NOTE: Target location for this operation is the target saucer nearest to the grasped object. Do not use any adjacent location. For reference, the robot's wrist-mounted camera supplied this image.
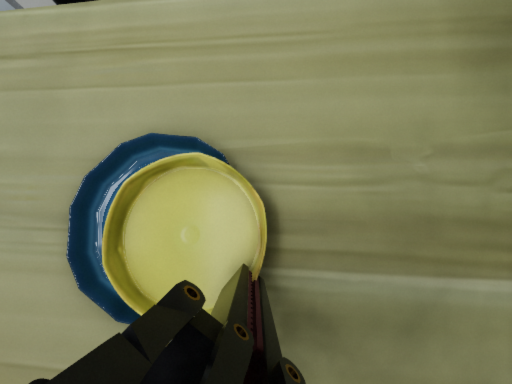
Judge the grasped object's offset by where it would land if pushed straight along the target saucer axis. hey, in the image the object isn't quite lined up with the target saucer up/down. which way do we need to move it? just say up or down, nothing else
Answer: up

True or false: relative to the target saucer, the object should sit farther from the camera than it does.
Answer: True

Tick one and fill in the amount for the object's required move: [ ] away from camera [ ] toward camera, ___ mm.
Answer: Away from camera, 28.4 mm

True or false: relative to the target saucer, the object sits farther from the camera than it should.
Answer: False
